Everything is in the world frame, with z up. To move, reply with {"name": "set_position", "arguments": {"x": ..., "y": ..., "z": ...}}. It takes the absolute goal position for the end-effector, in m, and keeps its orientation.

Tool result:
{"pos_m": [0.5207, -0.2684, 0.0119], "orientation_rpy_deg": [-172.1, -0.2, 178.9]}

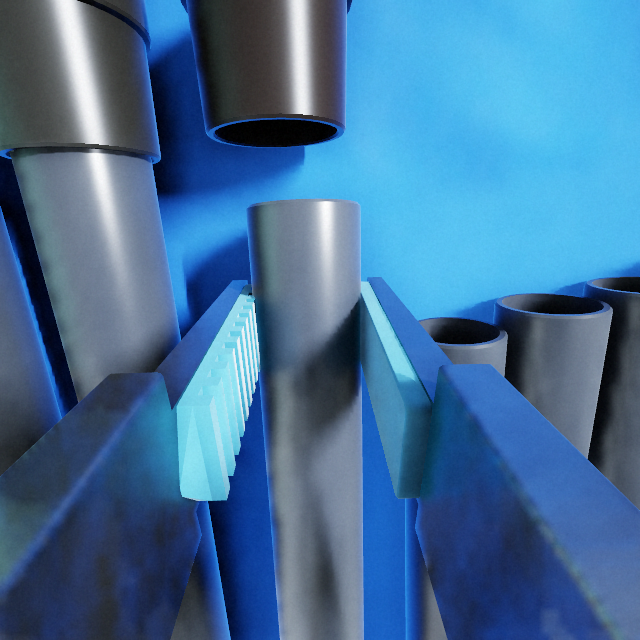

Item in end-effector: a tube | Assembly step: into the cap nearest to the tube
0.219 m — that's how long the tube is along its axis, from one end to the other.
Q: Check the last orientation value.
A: [-172.1, -0.2, 178.9]
